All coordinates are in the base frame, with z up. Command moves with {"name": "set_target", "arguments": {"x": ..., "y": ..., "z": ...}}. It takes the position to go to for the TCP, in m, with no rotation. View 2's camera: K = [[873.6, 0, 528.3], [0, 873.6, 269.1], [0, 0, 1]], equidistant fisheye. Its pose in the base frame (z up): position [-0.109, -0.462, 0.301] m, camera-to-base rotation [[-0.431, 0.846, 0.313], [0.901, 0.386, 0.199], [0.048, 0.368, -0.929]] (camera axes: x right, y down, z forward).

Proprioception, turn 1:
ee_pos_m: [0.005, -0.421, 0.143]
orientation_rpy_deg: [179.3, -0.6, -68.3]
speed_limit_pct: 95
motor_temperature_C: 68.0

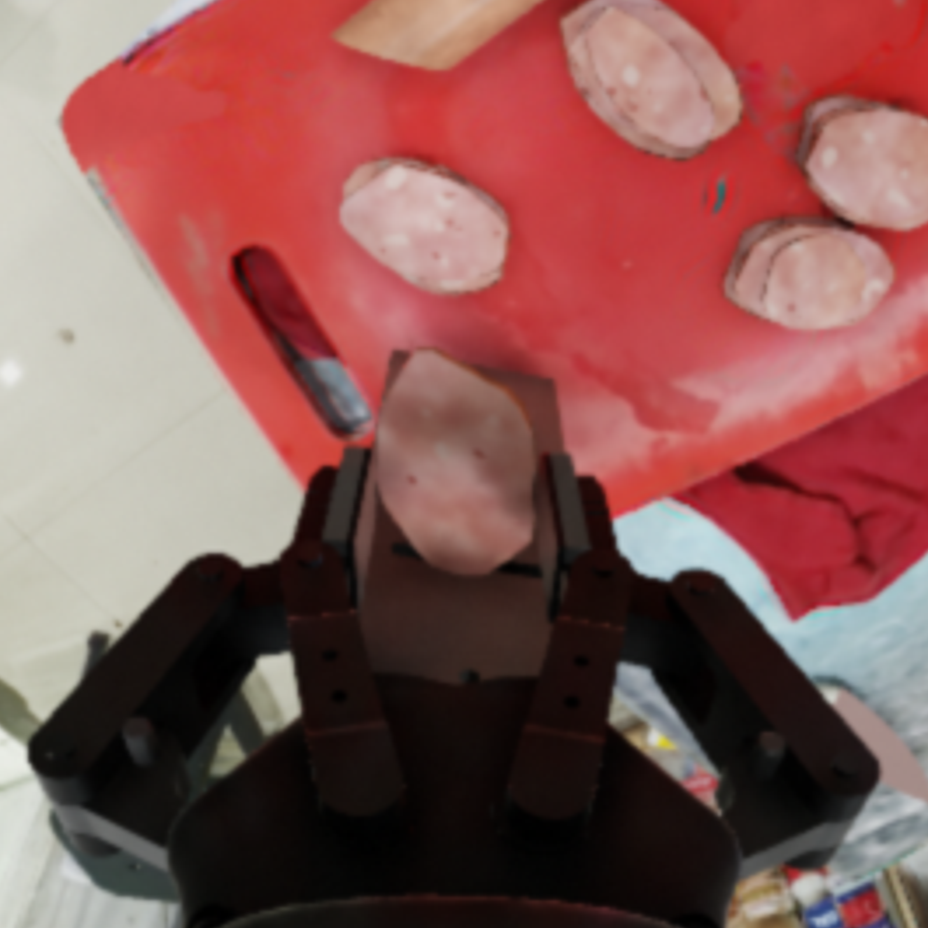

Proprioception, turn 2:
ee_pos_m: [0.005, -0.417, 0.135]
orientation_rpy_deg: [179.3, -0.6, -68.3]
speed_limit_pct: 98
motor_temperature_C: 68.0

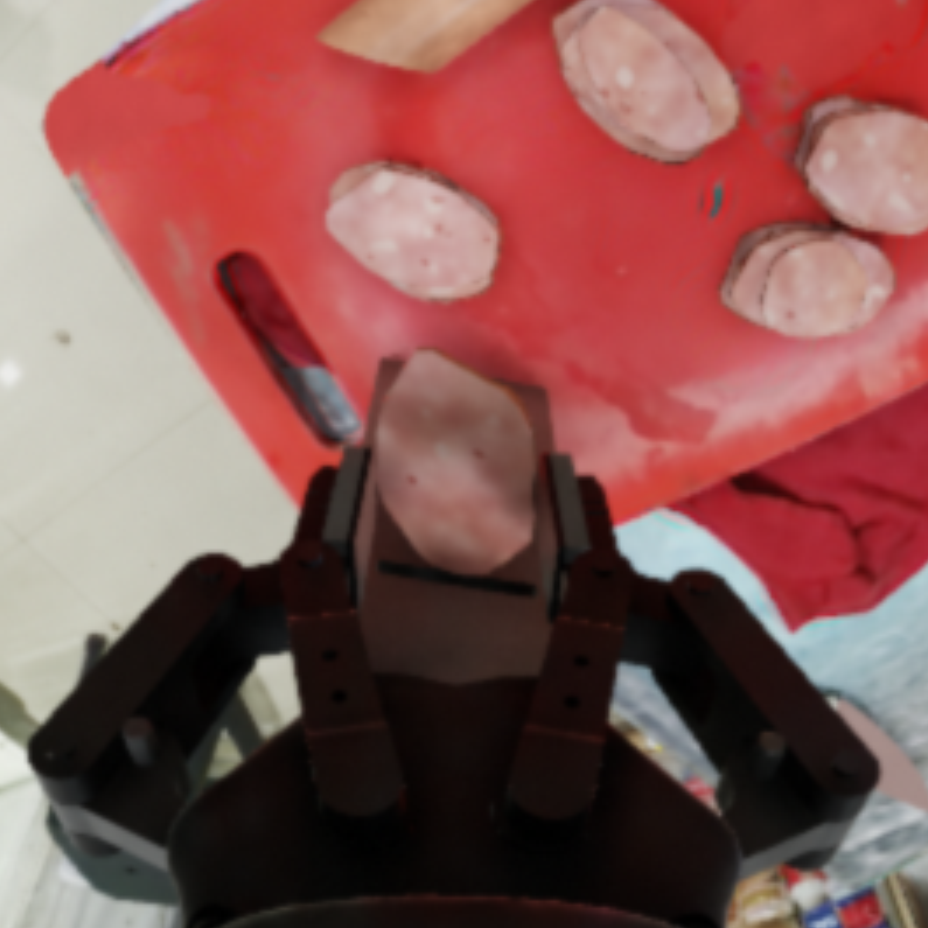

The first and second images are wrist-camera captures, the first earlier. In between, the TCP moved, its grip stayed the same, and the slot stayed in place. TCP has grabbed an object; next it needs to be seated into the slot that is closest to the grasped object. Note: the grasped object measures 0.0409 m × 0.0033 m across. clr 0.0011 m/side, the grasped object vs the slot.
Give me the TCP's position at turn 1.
[0.005, -0.421, 0.143]
